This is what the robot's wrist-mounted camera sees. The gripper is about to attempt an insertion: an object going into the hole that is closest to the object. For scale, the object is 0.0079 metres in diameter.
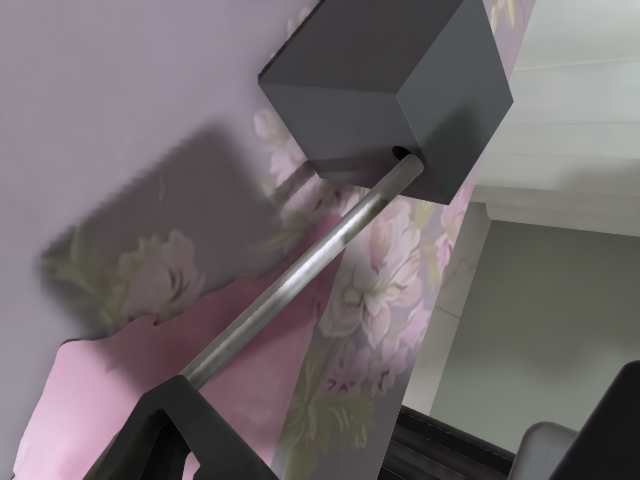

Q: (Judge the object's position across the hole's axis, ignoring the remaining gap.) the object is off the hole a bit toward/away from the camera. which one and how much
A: toward, 3.6 mm

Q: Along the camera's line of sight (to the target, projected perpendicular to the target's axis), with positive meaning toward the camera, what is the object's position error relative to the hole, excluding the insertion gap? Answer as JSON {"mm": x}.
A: {"mm": 3.6}

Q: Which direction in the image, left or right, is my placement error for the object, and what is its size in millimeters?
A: Right, 5.2 mm

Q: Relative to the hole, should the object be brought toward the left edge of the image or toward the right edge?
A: It should be brought toward the left edge.

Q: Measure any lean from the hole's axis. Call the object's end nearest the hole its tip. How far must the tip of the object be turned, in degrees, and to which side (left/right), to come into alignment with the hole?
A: 11 degrees, left
